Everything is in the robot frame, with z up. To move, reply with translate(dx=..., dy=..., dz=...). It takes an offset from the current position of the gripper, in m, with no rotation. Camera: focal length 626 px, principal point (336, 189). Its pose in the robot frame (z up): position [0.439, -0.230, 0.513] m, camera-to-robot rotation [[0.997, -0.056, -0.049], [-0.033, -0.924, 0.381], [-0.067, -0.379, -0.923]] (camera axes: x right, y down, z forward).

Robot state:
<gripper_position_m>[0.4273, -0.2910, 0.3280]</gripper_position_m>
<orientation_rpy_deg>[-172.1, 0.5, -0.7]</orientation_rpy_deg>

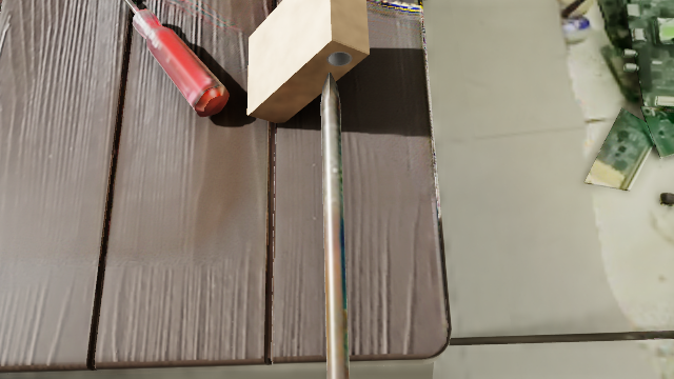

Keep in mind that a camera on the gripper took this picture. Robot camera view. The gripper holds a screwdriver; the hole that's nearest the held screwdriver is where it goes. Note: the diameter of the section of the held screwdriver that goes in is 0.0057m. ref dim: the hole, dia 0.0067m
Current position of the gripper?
[0.4273, -0.2910, 0.3280]
